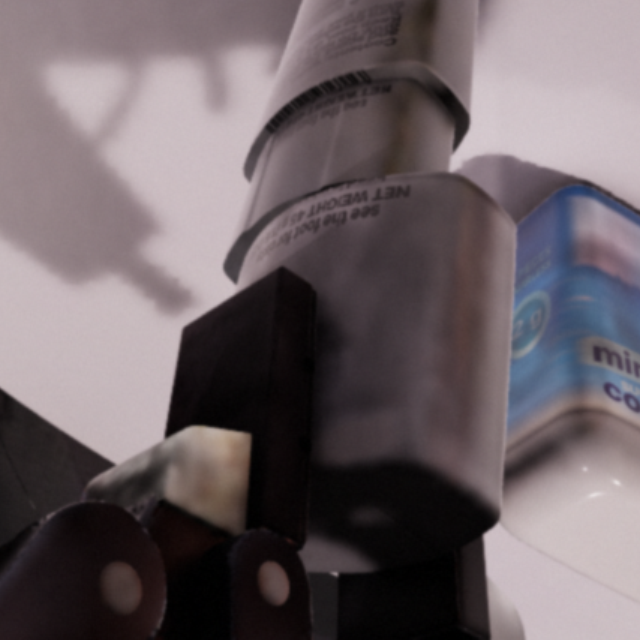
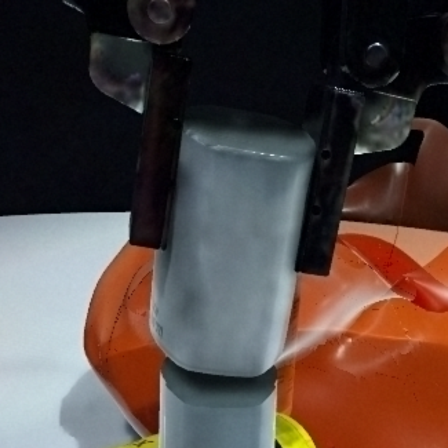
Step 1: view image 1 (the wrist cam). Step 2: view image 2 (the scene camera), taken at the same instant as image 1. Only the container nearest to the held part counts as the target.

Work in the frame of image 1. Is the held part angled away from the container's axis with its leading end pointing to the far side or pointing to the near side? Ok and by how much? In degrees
near side, 7°

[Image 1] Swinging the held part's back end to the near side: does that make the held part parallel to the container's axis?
yes

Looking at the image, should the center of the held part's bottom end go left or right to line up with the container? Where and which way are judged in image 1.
left

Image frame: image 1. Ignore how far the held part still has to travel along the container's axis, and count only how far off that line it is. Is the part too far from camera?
No

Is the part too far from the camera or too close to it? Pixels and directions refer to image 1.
Too close to the camera, by 8.2 mm.
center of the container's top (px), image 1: (328, 252)
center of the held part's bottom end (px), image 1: (371, 250)
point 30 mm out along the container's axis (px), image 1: (296, 397)
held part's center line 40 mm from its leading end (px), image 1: (334, 484)
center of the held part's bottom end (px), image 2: (217, 330)
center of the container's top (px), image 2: (219, 369)
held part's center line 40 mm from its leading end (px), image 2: (242, 154)
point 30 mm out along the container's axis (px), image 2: (225, 234)
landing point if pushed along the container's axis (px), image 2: (216, 352)
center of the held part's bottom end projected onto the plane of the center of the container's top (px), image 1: (375, 226)
